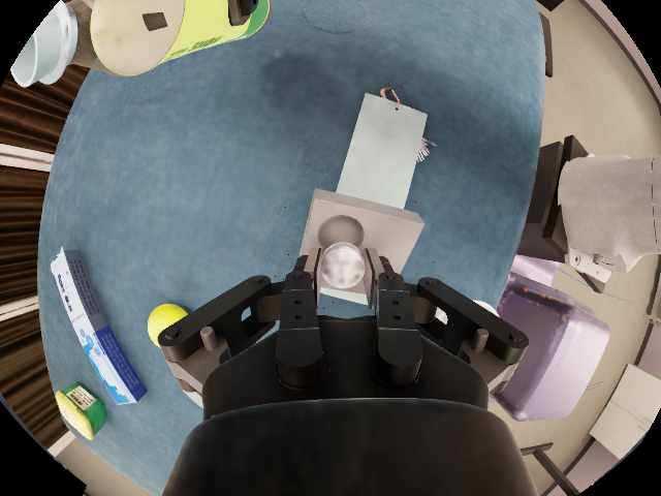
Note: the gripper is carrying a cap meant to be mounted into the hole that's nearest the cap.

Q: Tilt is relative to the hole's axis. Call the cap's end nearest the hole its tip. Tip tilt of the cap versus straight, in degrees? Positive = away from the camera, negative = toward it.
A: +21°

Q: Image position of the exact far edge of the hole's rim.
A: (342, 254)

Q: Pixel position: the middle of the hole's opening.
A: (341, 235)

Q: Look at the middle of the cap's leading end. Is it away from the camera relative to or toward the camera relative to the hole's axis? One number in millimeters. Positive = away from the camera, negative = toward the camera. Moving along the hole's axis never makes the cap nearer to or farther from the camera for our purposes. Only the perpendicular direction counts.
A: 14.3

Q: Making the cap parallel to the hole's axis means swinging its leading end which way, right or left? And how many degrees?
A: 1 deg left

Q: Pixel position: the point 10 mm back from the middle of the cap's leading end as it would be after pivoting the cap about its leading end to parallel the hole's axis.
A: (343, 273)

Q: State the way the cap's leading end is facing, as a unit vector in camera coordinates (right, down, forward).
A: [0.03, -0.25, 0.97]

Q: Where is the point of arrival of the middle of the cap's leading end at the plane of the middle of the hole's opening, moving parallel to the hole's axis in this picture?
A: (341, 253)

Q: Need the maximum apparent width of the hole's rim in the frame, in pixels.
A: 47

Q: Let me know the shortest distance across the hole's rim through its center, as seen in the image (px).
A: 39

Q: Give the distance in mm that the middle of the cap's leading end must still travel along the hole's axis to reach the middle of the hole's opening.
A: 10.1 mm

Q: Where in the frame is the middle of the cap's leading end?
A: (342, 262)

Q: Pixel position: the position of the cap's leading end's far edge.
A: (344, 282)

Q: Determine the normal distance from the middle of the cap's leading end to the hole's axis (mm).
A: 14.3
